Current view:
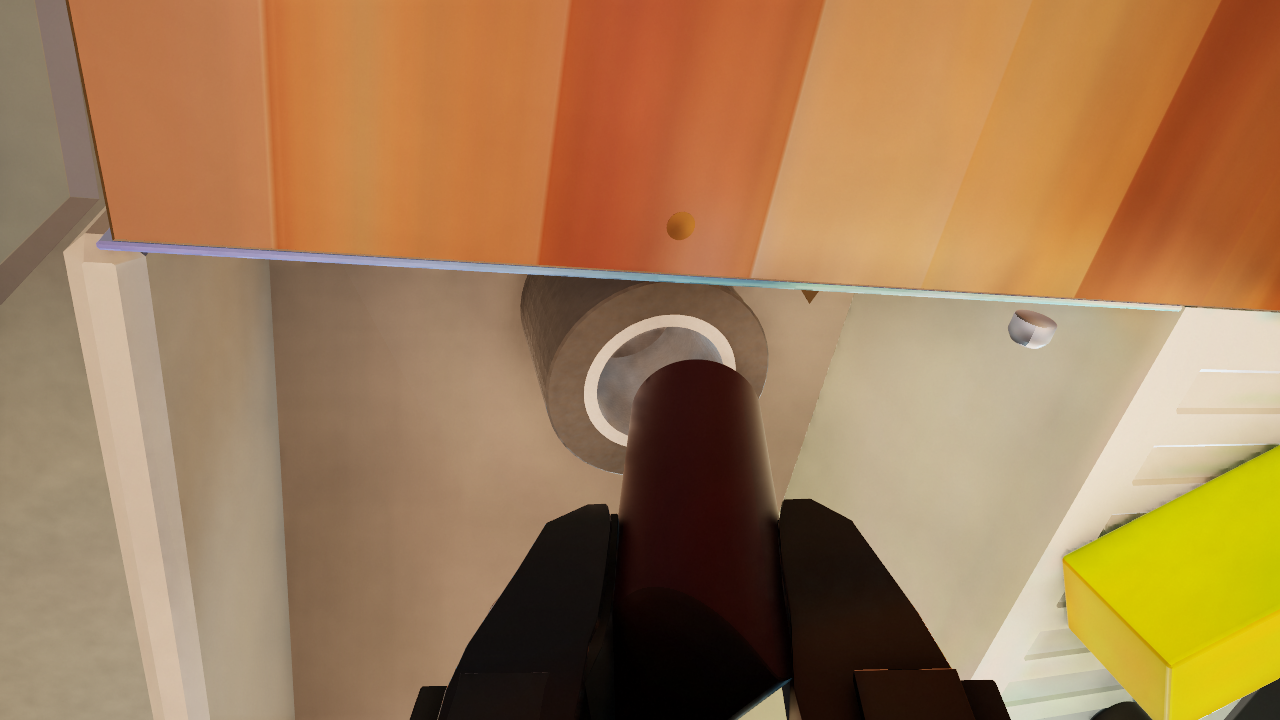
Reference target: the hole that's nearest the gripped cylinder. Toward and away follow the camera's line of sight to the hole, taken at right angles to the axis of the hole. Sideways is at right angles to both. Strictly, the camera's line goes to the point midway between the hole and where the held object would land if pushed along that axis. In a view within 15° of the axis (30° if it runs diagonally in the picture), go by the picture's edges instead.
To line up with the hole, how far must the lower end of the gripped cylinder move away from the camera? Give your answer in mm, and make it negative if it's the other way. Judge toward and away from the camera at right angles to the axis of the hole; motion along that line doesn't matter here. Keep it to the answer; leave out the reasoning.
+2.8

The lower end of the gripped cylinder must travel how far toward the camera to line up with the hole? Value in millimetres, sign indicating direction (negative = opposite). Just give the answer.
-2.8

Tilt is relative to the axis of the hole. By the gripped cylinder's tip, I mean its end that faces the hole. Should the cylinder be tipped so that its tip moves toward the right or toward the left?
Its tip should move toward the left.

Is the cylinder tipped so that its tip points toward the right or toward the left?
Its tip points toward the right.

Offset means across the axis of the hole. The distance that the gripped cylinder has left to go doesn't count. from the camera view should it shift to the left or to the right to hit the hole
to the left

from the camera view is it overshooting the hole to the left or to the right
to the right

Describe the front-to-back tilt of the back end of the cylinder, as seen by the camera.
Leaning toward the camera

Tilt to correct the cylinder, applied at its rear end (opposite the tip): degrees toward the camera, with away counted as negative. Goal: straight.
-12°
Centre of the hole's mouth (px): (661, 385)
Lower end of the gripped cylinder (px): (695, 415)
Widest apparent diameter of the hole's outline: 132 px
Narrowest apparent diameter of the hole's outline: 105 px
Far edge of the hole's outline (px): (686, 428)
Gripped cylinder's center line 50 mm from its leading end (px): (699, 588)
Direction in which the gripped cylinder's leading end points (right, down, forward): [0.05, -0.46, 0.89]
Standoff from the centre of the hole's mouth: 18.5 mm
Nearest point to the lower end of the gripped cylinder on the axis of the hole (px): (686, 431)
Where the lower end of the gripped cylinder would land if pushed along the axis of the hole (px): (669, 369)
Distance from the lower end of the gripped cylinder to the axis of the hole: 4.4 mm
